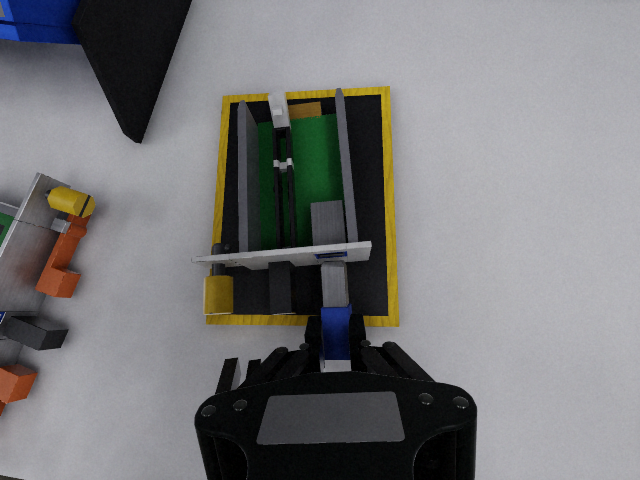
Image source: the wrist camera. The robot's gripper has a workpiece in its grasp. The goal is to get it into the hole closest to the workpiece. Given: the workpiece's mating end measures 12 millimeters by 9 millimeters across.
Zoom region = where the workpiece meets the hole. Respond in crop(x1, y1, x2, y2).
crop(280, 230, 400, 350)
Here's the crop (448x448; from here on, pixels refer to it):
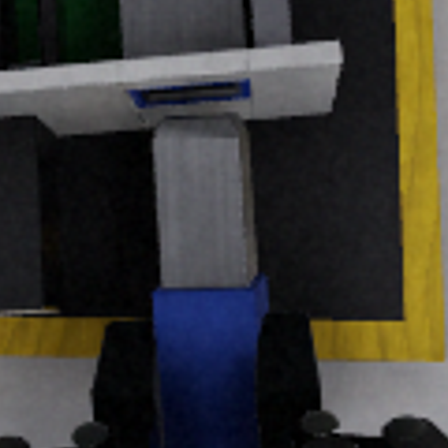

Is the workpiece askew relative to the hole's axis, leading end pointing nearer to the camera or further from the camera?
Nearer

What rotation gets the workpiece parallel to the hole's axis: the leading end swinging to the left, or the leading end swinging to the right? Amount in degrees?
Left, 1°

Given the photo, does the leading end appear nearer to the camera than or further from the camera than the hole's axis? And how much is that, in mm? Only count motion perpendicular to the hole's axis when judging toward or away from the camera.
Hard to tell from this view: probably between 7 mm nearer and 5 mm further. I'd look again from closer, or from another side.

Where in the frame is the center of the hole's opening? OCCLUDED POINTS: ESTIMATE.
(190, 94)

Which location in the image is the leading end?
(199, 115)

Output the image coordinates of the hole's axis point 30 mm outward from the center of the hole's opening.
(207, 310)

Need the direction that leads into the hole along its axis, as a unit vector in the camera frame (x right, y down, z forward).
[-0.07, -0.97, 0.24]

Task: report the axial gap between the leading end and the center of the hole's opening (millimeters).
4 mm

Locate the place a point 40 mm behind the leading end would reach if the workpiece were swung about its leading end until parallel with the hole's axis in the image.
(223, 416)

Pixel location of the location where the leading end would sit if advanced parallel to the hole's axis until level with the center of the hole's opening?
(197, 89)

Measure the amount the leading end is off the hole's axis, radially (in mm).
3 mm
